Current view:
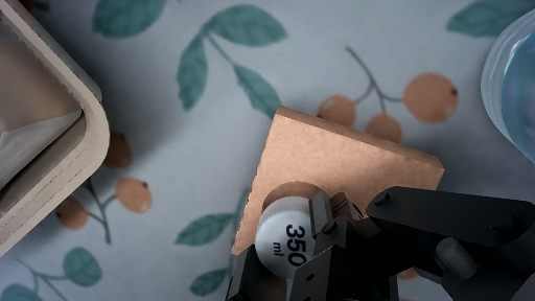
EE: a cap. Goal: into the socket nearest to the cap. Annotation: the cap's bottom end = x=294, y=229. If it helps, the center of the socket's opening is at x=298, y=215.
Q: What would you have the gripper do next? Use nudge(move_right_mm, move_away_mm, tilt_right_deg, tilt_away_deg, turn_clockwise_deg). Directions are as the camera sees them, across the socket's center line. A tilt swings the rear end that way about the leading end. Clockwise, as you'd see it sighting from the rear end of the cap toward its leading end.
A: nudge(0.5, -0.1, -1, 0, 0)
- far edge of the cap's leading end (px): x=289, y=261
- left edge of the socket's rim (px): x=261, y=209
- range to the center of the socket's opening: 21.4 cm
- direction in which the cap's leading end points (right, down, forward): [0.10, -0.30, 0.95]
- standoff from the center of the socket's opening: 12.9 mm
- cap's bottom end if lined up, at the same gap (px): x=296, y=229
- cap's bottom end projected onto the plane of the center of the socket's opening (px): x=297, y=216
